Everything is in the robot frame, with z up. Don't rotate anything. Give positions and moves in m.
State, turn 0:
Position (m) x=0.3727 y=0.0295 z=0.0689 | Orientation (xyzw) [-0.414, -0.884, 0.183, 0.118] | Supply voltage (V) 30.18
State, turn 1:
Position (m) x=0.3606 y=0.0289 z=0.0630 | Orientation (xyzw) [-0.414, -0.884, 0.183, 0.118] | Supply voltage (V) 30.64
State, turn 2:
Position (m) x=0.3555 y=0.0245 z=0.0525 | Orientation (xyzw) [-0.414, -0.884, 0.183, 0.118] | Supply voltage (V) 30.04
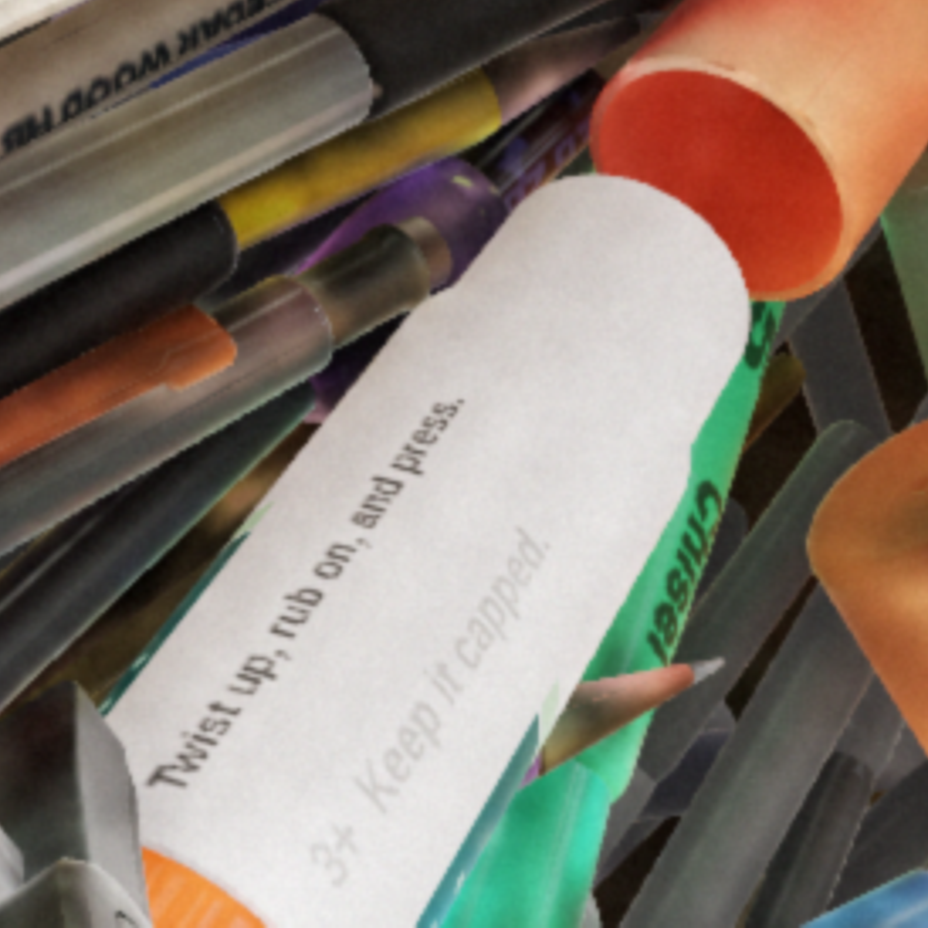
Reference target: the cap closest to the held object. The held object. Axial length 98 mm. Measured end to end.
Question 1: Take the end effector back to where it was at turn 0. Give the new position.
x=0.3727 y=0.0295 z=0.0689
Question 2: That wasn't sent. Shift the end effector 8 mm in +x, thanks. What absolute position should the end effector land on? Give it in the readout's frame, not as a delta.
x=0.3635 y=0.0245 z=0.0525
